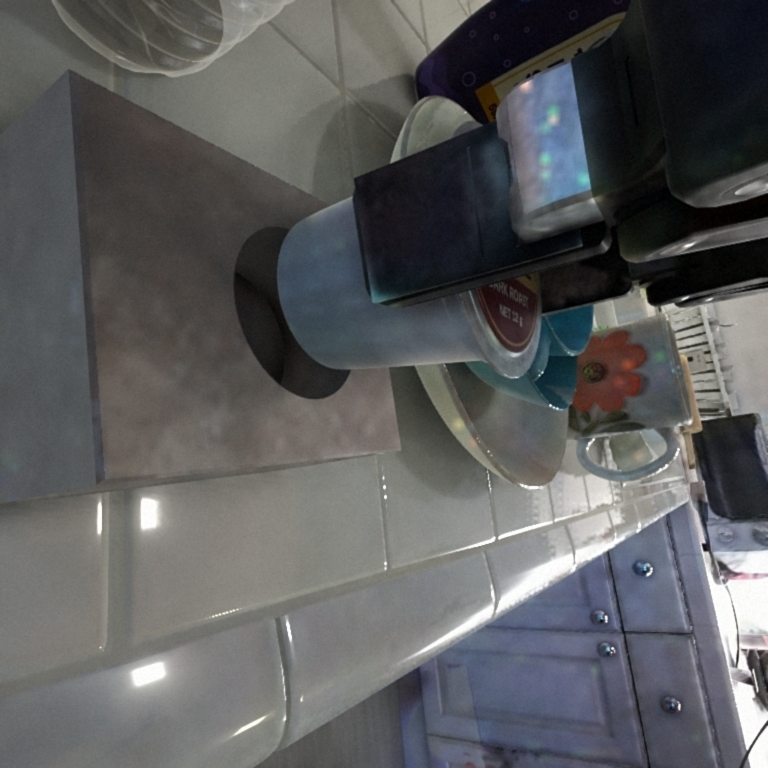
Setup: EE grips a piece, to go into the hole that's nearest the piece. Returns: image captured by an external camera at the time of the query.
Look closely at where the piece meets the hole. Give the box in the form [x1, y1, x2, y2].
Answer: [140, 100, 450, 410]
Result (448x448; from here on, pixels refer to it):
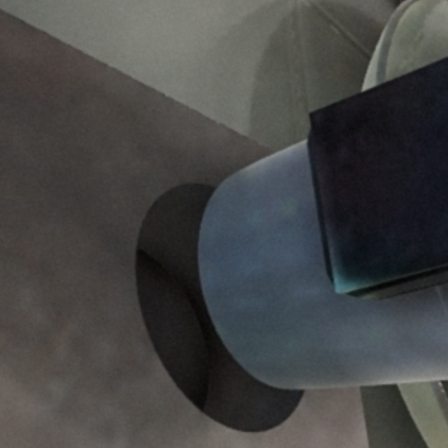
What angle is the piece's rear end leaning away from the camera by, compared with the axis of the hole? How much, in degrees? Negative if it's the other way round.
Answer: -3
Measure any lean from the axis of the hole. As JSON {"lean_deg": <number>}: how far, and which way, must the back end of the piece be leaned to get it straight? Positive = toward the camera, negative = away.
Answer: {"lean_deg": -3}
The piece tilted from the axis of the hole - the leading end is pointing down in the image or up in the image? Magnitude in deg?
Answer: up, 5°
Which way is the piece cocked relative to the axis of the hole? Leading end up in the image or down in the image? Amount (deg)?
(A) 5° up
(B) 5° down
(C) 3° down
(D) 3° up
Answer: A
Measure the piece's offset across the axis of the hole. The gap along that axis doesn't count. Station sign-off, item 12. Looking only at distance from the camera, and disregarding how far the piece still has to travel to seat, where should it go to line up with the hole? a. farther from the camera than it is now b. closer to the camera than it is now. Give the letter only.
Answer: b
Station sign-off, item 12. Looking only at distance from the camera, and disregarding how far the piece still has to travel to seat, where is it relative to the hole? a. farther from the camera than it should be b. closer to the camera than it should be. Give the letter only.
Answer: a
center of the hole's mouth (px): (234, 307)
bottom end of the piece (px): (271, 282)
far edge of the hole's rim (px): (298, 283)
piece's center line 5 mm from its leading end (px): (294, 276)
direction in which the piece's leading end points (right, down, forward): [-0.83, 0.10, 0.54]
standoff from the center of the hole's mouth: 2.1 mm
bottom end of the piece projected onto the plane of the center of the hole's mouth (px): (262, 285)
